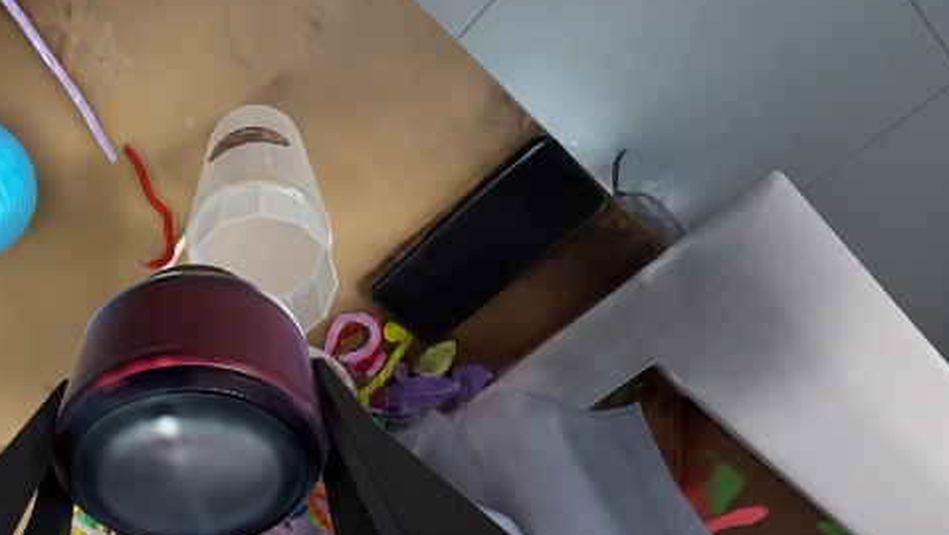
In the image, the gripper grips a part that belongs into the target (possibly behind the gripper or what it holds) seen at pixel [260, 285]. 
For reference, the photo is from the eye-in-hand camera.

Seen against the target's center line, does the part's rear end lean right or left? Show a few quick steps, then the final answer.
Leading end at [195, 318]
50 mm back along its center line: [191, 429]
If it were straight, that would be at [179, 421]
The difference has a component of 12.9 px right
At about 3.77 px/mm, that's 12.9 / 3.77 = 3.4 mm
Its rear end leans asin(3.4 / 50) = 4° that way, so its leading end points left
Answer: right
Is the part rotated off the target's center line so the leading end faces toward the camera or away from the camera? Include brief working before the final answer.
Leading end at [195, 318]
50 mm back along its center line: [191, 429]
If it were straight, that would be at [179, 421]
The difference has a component of 7.6 px away from the camera
At about 2.82 px/mm, that's 7.6 / 2.82 = 2.7 mm
Its rear end leans asin(2.7 / 50) = 3° that way, so its leading end points toward the camera
Answer: toward
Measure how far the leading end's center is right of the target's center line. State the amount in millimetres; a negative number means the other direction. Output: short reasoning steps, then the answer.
Leading end at [195, 318], target at [260, 285]
Gap along the axis ≈ 32.5 mm
Pushed straight in, it lands at [203, 274]
Its miss has a component of 57.8 px left
Scale that way ≈ 2.49 px/mm
Offset = 57.8 / 2.49 = 23.2 mm
Answer: -23.2
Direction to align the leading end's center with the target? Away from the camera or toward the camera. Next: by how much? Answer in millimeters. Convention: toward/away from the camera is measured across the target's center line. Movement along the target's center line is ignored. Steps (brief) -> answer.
Leading end at [195, 318], target at [260, 285]
Gap along the axis ≈ 32.5 mm
Pushed straight in, it lands at [203, 274]
Its miss has a component of 6.7 px toward the camera
Scale that way ≈ 2.18 px/mm
Offset = 6.7 / 2.18 = 3.1 mm
Answer: away, 3.1 mm
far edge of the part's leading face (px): [194, 369]
